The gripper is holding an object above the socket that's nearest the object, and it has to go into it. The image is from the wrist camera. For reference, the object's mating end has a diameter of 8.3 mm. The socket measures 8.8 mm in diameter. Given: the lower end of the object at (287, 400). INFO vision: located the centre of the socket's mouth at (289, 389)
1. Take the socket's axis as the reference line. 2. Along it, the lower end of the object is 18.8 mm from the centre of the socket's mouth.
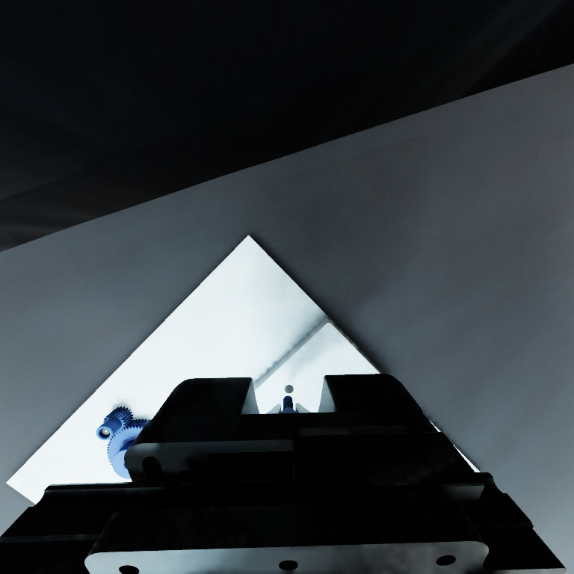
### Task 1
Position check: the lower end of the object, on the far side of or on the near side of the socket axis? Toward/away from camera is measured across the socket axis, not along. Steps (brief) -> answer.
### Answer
Leading end at (287, 400), socket at (289, 389)
Gap along the axis ≈ 18.8 mm
Pushed straight in, it lands at (287, 385)
Its miss has a component of 3.4 px to the near side
Scale that way ≈ 0.94 px/mm
Offset = 3.4 / 0.94 = 3.6 mm
Final answer: near side
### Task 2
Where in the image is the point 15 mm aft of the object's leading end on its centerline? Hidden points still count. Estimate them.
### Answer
(288, 411)
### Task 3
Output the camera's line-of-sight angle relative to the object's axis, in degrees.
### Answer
30°
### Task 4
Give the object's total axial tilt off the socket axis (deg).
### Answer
9°
